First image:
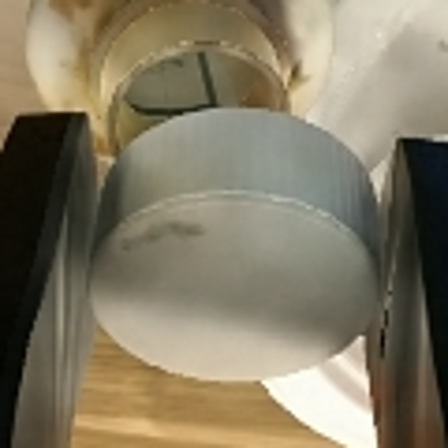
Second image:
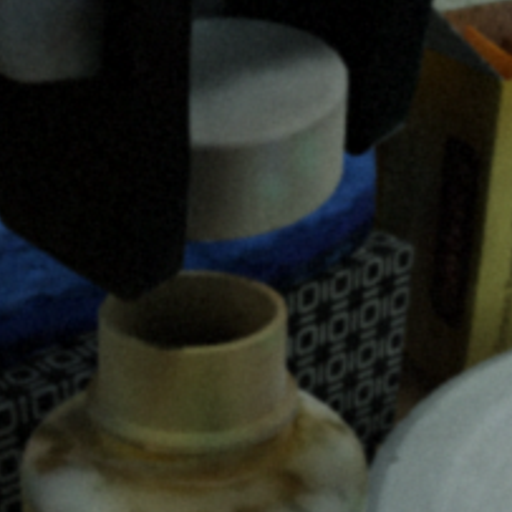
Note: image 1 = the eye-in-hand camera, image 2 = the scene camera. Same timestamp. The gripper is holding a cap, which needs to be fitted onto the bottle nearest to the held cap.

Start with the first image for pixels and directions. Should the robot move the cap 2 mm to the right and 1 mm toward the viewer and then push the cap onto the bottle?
No. That move goes the wrong way. Swing the cap's tail end 11 deg to the right and 6 deg toward the viewer, pivoting on its leading end. Shift the cap 2 mm to the left and 1 mm toward the viewer. Then guide it straight on.
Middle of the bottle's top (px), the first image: (199, 126)
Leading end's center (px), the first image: (237, 214)
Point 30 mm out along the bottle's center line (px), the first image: (238, 309)
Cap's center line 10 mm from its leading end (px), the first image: (234, 293)
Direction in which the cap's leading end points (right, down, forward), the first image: [0.05, -0.75, 0.66]
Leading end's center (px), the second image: (209, 169)
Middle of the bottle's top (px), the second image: (191, 307)
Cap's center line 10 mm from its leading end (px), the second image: (211, 84)
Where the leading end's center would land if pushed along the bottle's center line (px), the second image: (207, 303)
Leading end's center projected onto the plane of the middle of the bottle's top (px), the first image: (217, 130)
